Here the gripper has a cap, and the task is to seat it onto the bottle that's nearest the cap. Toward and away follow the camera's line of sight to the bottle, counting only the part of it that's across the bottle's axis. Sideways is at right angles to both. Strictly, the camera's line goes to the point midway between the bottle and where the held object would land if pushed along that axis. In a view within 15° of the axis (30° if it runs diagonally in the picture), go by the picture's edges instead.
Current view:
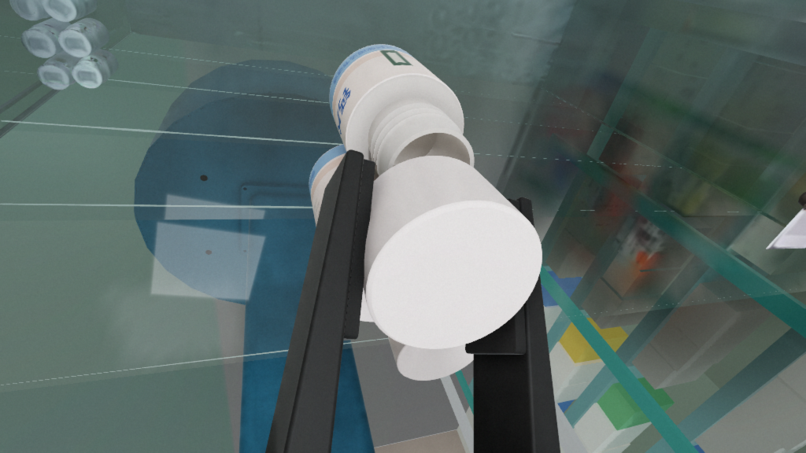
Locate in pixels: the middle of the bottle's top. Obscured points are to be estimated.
(431, 172)
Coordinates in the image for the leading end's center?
(425, 225)
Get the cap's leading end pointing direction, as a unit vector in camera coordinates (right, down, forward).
[-0.23, -0.50, 0.84]
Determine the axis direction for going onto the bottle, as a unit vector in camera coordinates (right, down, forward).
[-0.28, -0.59, 0.75]
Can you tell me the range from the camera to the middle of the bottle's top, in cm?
10.7 cm
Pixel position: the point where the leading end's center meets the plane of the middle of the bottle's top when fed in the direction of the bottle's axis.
(414, 205)
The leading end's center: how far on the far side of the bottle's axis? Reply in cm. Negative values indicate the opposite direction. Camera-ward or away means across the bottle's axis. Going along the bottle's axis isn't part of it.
0.72
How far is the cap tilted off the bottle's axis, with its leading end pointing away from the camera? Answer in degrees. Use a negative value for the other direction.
8
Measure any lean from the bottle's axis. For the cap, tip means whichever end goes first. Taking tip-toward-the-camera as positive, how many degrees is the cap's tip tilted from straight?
-8 degrees
